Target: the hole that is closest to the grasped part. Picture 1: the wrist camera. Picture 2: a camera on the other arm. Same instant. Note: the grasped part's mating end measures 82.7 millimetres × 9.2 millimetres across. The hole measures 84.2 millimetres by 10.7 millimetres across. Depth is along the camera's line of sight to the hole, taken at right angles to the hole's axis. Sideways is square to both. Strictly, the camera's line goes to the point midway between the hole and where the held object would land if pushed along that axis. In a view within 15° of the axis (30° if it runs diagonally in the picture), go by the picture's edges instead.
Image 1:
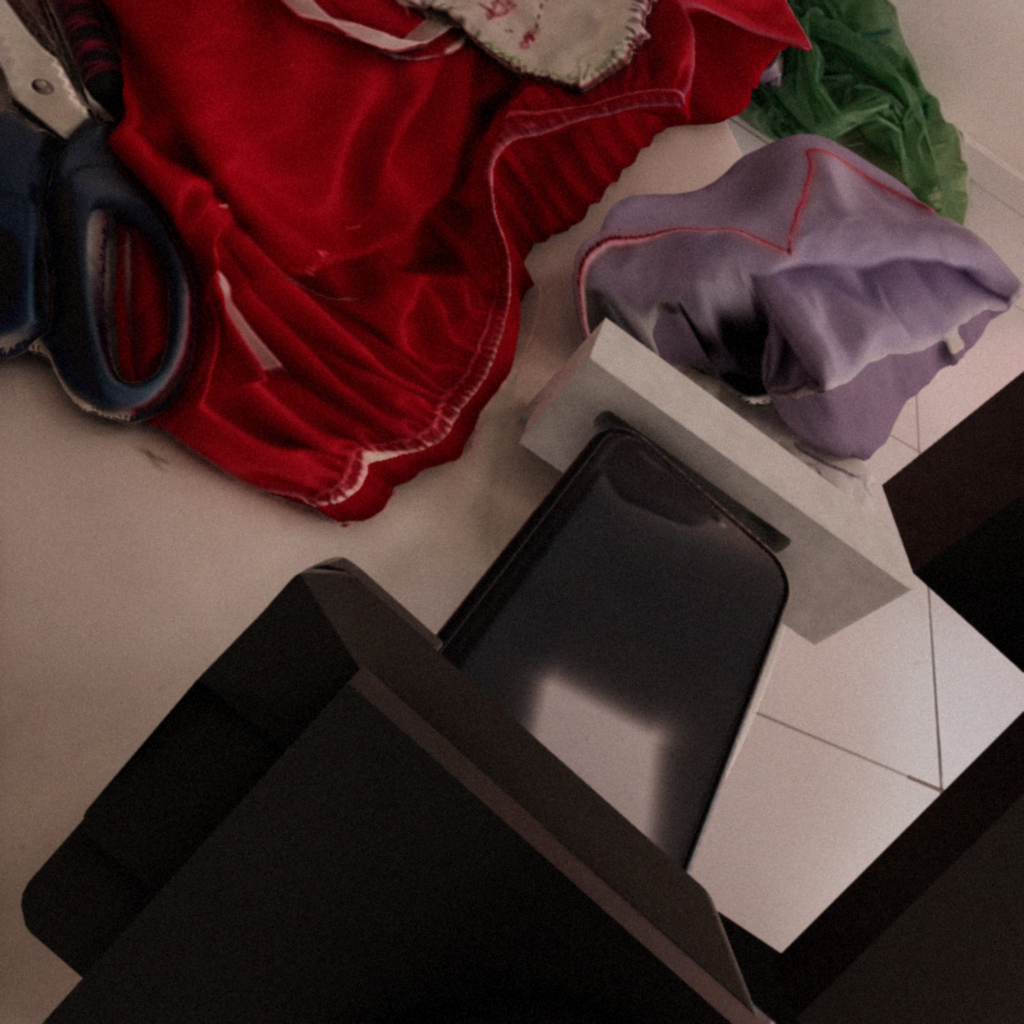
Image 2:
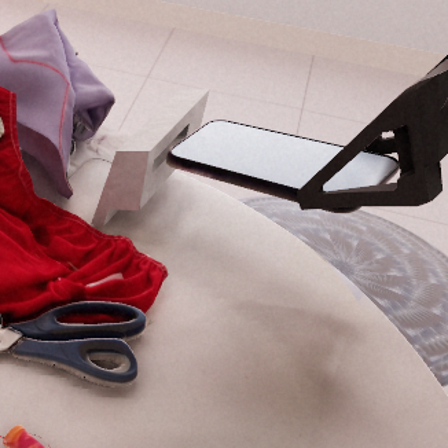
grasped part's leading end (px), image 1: (701, 497)
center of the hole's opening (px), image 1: (692, 485)
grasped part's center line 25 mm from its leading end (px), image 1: (676, 543)
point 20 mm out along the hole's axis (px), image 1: (686, 521)
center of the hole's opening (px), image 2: (170, 148)
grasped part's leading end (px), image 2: (186, 140)
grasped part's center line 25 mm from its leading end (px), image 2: (211, 146)
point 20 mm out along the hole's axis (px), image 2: (193, 147)
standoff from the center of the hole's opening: 11.5 mm
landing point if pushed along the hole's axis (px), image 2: (172, 140)
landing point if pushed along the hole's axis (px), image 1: (704, 477)
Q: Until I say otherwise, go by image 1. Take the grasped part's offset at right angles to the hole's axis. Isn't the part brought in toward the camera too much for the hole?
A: Yes
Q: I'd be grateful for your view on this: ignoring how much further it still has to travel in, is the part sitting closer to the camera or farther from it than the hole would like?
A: closer
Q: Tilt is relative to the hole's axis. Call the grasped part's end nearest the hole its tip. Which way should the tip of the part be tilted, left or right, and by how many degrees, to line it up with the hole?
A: Left, 13 degrees
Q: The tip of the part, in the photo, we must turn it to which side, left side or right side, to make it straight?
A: left
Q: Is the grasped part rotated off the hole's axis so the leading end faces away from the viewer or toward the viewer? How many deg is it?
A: 0°
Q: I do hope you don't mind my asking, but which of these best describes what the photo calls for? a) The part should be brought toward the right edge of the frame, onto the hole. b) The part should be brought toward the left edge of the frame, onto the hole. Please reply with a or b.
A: b
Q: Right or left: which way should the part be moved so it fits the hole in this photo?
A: left
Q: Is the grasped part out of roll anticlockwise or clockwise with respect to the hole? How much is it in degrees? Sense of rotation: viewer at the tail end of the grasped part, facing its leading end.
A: 0°
